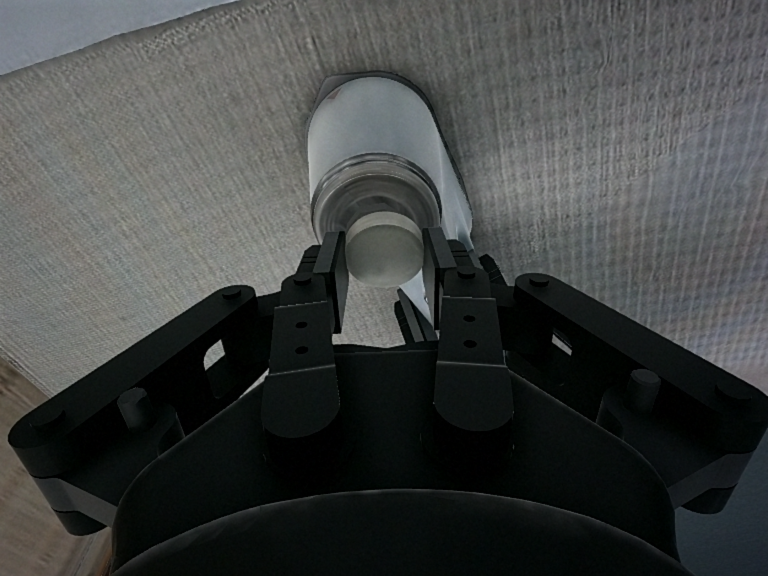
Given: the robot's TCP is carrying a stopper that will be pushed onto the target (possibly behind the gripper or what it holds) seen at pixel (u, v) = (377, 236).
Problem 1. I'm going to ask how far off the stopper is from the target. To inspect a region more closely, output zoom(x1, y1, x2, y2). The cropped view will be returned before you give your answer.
zoom(330, 200, 470, 340)
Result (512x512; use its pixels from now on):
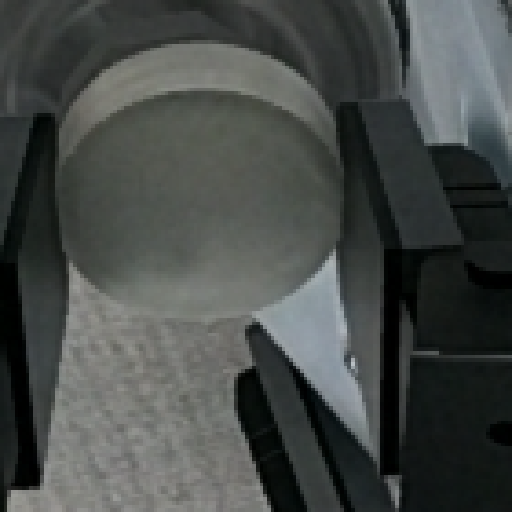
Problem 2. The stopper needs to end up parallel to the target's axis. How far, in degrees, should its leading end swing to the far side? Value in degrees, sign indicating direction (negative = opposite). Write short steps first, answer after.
Leading end at (198, 165)
10 mm back along its center line: (200, 224)
If it were straight, that would be at (200, 218)
The difference has a component of 6.4 px to the far side
At about 8.26 px/mm, that's 6.4 / 8.26 = 0.8 mm
Its tail end leans asin(0.8 / 10) = 5° that way, so its leading end points to the near side
Answer: +5
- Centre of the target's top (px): (172, 135)
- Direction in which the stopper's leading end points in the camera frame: [-0.03, -0.67, 0.74]
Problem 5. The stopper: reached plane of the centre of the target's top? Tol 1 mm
No
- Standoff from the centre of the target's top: 7.2 mm
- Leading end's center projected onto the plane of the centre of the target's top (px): (196, 130)
